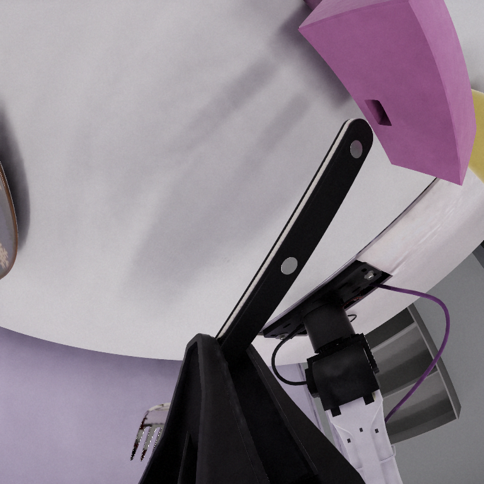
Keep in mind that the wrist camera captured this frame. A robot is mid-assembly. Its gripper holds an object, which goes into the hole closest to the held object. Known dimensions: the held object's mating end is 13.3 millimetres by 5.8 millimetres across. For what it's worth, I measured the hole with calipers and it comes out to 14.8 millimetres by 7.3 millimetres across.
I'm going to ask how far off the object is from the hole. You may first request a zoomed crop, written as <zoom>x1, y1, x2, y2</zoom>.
<zoom>270, 50, 450, 230</zoom>
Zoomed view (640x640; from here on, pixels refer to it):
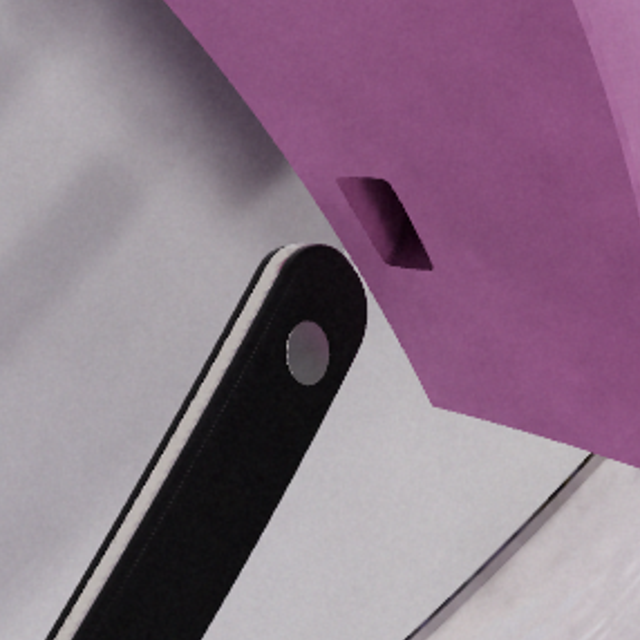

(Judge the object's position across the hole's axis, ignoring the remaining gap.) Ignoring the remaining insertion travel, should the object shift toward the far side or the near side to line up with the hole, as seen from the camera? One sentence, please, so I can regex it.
It should shift toward the far side.

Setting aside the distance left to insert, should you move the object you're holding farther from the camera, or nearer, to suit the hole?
Farther

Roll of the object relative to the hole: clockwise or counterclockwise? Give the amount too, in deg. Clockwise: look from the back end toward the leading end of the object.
Counterclockwise, 7°

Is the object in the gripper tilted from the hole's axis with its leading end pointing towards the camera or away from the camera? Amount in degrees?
0°

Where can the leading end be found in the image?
(334, 260)

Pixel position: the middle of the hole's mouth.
(386, 224)

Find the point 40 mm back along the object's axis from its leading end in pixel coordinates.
(156, 585)

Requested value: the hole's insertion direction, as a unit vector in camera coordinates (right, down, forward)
[0.51, -0.85, -0.13]

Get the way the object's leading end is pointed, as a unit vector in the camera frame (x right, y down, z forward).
[0.51, -0.85, -0.14]

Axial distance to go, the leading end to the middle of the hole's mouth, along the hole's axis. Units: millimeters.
10.1 mm

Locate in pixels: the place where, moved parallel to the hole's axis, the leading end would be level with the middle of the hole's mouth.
(367, 194)

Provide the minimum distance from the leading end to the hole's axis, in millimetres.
4.8 mm
